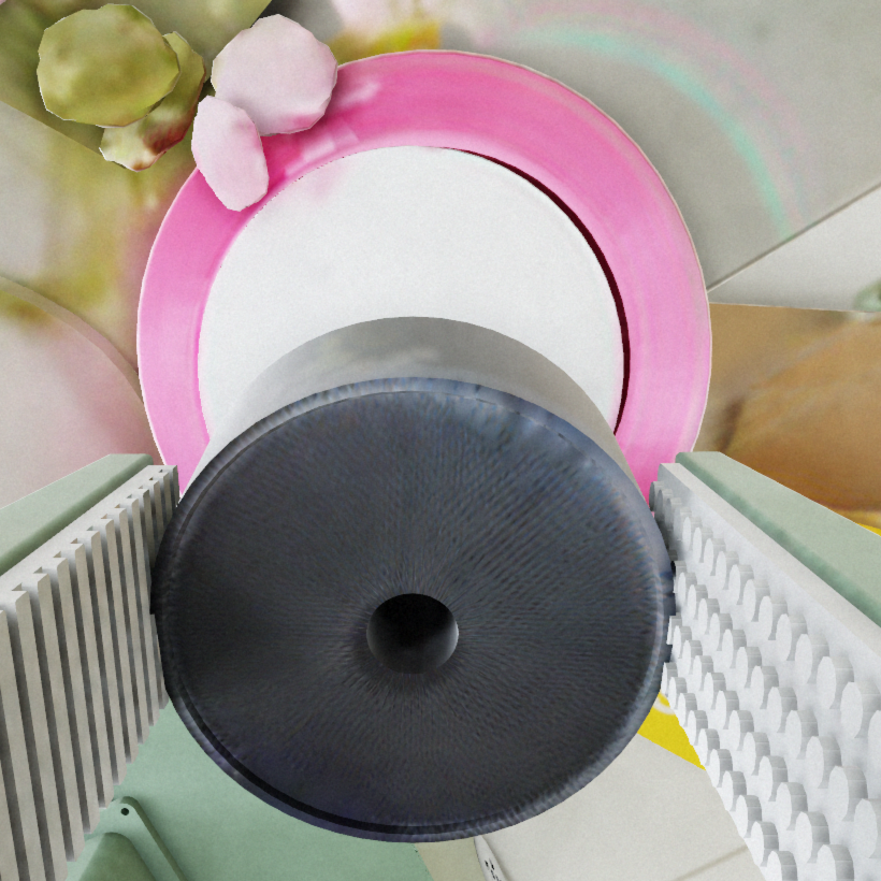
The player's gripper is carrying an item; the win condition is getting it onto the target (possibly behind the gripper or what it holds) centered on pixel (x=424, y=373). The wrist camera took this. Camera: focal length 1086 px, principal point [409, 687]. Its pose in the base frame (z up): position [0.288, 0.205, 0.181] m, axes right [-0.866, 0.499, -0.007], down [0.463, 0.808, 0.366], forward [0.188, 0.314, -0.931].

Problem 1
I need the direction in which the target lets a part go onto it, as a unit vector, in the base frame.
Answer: [0.00, 0.00, -1.00]

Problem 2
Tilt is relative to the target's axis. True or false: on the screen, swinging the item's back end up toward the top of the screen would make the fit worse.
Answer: False

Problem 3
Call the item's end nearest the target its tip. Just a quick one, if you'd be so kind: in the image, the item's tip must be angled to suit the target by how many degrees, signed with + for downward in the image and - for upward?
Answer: +10°

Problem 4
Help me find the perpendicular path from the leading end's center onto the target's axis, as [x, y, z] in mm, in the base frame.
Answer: [-9.1, -13.1, 0.0]

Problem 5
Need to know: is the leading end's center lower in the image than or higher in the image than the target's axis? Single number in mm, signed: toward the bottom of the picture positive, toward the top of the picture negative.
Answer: 15.9

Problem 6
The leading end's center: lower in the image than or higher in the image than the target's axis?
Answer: Lower

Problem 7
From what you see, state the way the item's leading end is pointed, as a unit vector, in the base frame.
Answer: [-0.08, -0.15, -0.99]

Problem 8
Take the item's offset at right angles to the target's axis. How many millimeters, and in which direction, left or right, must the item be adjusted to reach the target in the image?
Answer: 1.4 mm, right

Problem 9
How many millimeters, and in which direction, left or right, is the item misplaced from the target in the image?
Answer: 1.4 mm, left

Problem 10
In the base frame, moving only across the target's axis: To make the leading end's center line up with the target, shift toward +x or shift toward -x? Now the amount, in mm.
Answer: -x, 9.1 mm

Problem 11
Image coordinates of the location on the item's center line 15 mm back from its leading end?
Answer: [412, 602]

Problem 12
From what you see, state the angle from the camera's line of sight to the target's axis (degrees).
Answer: 5 deg

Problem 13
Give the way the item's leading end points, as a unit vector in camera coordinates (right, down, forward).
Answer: [0.01, -0.52, 0.86]

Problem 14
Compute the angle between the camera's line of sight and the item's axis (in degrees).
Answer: 24 deg

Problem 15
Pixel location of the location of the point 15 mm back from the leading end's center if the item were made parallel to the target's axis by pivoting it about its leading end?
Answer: [412, 579]

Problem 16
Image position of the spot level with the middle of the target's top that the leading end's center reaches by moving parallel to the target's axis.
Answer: [414, 488]
